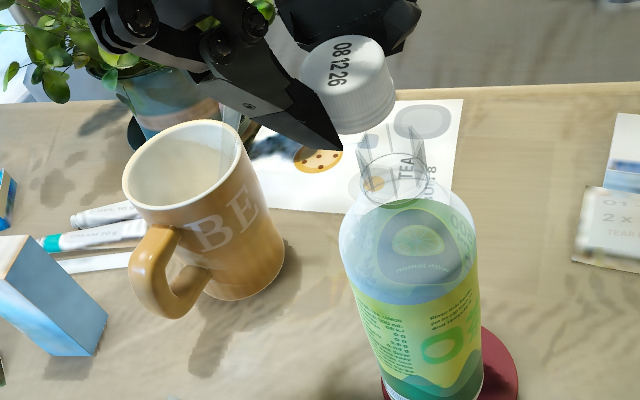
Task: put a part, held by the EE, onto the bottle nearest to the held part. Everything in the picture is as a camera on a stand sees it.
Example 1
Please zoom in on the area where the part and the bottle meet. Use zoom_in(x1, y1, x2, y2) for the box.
zoom_in(290, 30, 490, 230)
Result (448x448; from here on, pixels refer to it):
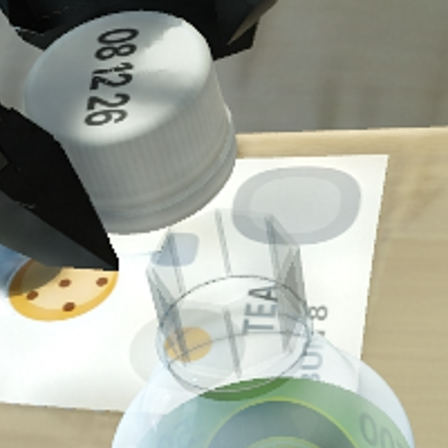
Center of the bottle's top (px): (221, 257)
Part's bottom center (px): (143, 166)
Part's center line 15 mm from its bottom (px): (122, 99)
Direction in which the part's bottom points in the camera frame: [0.28, 0.57, 0.77]
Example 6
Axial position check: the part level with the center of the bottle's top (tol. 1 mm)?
No
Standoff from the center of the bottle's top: 17.7 mm
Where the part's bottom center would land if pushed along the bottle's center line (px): (162, 244)
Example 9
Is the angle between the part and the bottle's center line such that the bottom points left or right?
Right
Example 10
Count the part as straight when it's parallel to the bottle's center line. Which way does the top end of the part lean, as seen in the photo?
Left
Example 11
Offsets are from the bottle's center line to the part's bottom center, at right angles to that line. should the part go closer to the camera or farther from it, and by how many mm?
closer to the camera, 6.9 mm
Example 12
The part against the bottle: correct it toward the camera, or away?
toward the camera
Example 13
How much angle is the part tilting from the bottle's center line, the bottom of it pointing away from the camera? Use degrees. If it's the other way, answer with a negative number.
6
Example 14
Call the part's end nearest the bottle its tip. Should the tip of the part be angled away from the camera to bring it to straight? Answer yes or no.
no
